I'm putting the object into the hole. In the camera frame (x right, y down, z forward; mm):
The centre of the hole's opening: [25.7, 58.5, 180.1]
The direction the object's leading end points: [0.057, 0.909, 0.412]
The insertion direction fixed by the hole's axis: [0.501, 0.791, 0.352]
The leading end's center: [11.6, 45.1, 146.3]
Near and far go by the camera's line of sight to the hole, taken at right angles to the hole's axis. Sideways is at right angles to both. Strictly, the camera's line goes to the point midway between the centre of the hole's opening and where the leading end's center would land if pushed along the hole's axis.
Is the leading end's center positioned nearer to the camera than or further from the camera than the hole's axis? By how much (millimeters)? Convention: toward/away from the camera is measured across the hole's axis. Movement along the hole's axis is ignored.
Nearer, 24.4 mm
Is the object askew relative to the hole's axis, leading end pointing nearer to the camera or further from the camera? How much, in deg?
Further, 9°
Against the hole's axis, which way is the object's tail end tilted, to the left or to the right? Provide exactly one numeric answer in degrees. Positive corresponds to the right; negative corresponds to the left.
25
